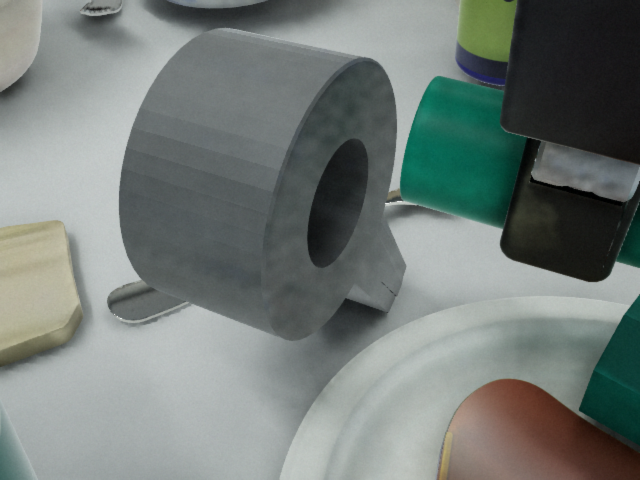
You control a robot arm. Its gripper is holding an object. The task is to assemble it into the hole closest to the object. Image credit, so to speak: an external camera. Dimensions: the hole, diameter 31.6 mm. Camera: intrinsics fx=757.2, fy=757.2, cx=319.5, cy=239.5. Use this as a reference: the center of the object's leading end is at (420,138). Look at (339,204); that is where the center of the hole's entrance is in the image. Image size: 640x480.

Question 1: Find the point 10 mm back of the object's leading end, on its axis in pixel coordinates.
(464,150)

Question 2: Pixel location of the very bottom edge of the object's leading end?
(402,200)

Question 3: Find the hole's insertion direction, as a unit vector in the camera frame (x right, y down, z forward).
[-0.88, -0.28, 0.38]

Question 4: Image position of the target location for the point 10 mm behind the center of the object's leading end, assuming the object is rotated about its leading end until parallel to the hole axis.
(463,149)

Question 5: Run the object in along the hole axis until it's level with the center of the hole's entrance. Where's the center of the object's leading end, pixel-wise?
(355,122)

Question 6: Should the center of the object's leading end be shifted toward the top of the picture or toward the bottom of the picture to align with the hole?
down

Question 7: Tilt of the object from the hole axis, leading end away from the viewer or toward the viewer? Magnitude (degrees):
toward, 7°

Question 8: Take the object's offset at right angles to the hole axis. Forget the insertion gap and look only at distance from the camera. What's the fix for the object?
Move it away from the camera.

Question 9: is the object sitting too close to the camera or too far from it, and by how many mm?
too close to the camera, 4 mm
